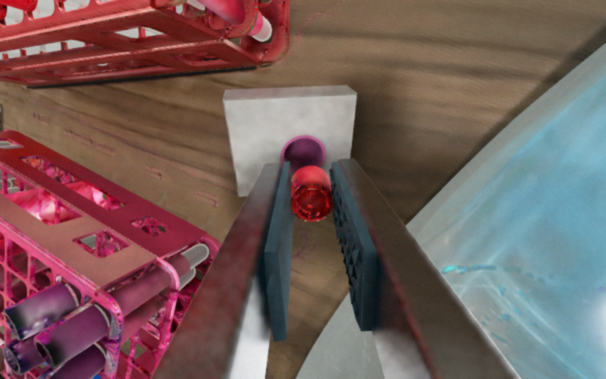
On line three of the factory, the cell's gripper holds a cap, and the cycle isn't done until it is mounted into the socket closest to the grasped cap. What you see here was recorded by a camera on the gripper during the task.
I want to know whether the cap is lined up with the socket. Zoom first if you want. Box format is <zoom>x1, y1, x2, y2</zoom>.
<zoom>210, 100, 340, 230</zoom>
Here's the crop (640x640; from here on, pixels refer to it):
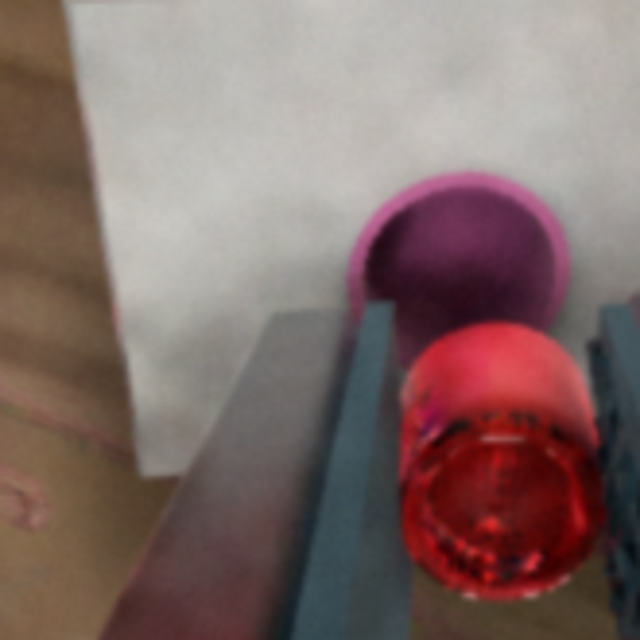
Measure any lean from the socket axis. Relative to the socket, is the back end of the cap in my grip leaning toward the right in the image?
No
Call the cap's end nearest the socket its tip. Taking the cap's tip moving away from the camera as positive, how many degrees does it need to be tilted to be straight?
-10°
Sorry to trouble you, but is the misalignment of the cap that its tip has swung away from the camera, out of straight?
Yes
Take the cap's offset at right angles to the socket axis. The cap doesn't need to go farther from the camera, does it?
No, it doesn't.
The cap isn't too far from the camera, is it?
Yes, it is.
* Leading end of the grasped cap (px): [494, 410]
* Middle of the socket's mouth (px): [459, 280]
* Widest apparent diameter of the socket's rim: 197 px
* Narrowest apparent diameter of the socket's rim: 175 px
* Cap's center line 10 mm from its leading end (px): [498, 470]
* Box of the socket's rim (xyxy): [362, 187, 556, 365]
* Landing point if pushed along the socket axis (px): [463, 323]
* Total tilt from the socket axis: 12 degrees
